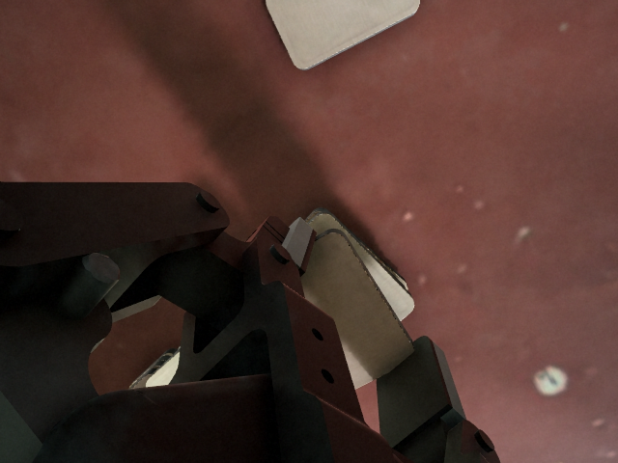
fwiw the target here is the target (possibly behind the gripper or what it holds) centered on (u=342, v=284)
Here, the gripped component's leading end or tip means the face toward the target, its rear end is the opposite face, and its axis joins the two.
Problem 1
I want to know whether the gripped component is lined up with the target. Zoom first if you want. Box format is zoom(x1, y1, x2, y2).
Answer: zoom(180, 190, 430, 440)
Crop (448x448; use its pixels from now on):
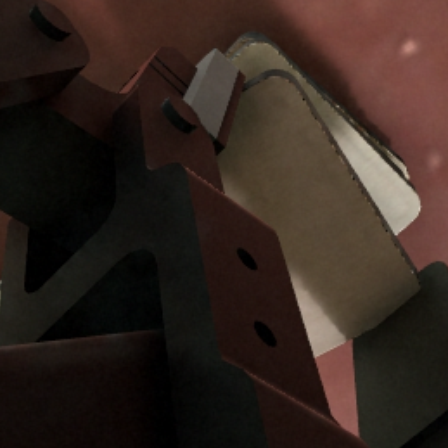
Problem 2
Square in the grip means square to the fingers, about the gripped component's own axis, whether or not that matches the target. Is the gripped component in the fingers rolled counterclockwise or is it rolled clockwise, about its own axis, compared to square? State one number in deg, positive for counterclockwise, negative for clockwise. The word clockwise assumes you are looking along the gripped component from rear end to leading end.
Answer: -14
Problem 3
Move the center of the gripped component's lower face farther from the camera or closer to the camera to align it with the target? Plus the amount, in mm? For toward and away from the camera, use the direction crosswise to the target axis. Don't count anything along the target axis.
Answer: closer, 1 mm
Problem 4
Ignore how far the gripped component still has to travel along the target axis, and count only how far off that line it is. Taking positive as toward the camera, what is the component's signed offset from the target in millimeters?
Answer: -1 mm
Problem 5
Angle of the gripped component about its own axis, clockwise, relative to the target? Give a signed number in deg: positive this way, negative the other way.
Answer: 13
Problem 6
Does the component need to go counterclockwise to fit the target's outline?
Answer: Yes
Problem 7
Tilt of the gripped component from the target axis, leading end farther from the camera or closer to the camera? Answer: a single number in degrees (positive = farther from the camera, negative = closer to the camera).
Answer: -3
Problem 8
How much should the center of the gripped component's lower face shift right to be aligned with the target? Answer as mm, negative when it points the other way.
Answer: 0
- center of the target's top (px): (292, 169)
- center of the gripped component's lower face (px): (286, 214)
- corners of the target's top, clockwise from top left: (154, 132), (259, 31), (431, 207), (322, 299)
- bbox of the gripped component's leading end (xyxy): [142, 59, 427, 355]
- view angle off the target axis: 18°
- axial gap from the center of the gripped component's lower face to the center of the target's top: 22 mm
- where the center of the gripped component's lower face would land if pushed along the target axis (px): (289, 173)
